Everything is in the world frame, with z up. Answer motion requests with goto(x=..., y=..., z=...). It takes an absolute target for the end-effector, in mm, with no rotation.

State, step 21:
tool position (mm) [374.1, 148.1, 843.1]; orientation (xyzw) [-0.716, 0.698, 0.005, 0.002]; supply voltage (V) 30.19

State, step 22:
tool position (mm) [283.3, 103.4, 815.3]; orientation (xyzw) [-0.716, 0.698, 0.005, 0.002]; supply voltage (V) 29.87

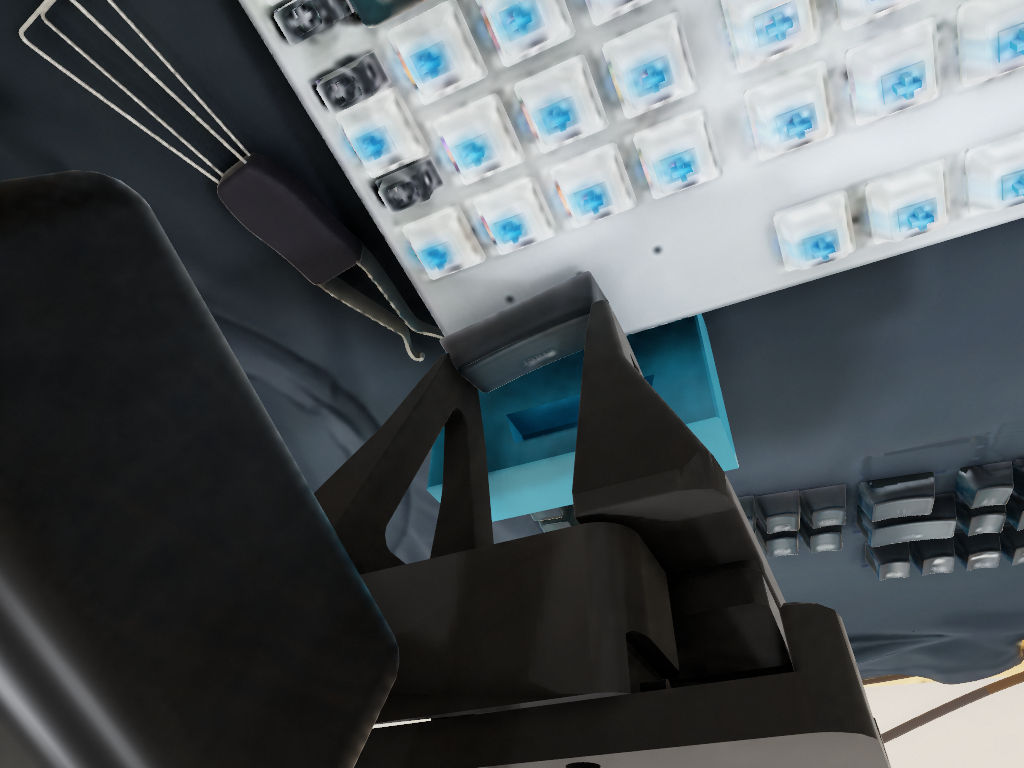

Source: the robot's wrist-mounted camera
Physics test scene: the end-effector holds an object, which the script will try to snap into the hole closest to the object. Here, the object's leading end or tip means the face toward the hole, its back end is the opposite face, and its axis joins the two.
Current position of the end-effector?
[283.3, 103.4, 815.3]
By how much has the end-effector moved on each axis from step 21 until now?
[-90.8, -44.7, -27.8]
